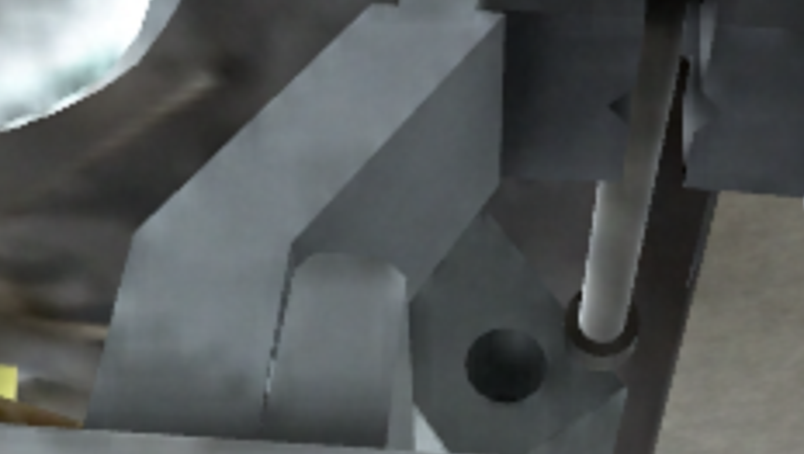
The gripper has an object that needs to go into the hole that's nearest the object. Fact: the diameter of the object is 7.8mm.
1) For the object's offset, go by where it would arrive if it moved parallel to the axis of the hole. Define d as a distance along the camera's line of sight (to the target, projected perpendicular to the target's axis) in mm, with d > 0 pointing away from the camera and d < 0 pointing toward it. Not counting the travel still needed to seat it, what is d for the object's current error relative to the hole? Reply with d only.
3.2

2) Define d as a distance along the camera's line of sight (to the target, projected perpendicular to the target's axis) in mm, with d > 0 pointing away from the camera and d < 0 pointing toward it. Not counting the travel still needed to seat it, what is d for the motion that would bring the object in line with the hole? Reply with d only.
-3.2

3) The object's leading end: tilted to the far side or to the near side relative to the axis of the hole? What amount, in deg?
Far side, 7°

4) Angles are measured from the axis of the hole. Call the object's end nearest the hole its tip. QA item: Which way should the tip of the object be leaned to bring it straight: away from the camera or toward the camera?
The tip should be leaned 7° toward the camera.

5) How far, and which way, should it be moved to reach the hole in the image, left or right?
9.5 mm left

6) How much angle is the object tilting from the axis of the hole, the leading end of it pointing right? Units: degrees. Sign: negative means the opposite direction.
1
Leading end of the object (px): [599, 335]
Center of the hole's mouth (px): [506, 364]
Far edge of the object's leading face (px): [603, 300]
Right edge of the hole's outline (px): [547, 370]
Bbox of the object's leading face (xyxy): [562, 300, 636, 371]
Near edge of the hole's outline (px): [500, 403]
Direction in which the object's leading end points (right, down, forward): [-0.05, 0.54, 0.84]
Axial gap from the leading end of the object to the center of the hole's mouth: 3.4 mm
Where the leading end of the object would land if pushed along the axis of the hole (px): [596, 350]
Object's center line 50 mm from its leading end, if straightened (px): [652, 44]
